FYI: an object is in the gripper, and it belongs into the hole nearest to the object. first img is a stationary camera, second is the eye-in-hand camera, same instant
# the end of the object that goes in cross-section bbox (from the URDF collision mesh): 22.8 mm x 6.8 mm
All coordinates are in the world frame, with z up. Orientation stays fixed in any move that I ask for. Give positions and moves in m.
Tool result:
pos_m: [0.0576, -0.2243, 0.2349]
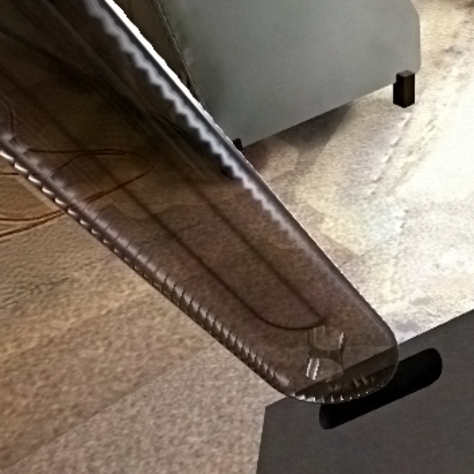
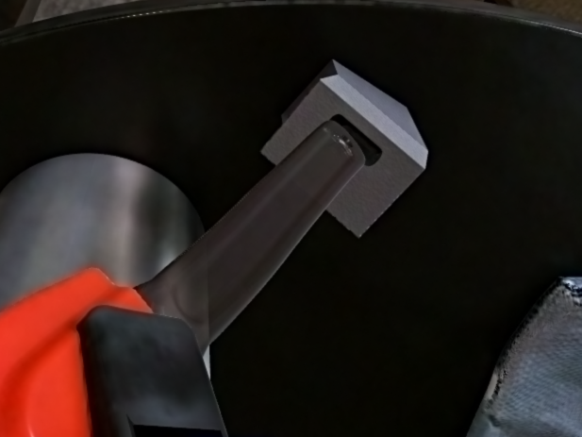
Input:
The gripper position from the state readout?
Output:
[0.0576, -0.2243, 0.2349]

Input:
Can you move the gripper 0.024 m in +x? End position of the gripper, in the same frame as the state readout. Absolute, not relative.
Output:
[0.0816, -0.2243, 0.2349]
